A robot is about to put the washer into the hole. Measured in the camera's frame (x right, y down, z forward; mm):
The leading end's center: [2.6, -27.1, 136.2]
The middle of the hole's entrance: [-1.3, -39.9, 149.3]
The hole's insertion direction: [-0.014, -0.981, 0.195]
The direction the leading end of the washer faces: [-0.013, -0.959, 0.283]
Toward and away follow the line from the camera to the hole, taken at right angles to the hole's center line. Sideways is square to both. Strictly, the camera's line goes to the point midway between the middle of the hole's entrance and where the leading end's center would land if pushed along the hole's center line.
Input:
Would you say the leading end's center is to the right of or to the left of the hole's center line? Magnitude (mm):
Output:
3.8 mm right
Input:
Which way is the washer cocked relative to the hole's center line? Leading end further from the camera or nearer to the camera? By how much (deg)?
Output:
5° further
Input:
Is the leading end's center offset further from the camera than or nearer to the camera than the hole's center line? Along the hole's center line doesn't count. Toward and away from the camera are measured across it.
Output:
nearer
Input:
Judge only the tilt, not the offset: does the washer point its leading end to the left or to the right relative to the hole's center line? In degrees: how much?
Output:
0°
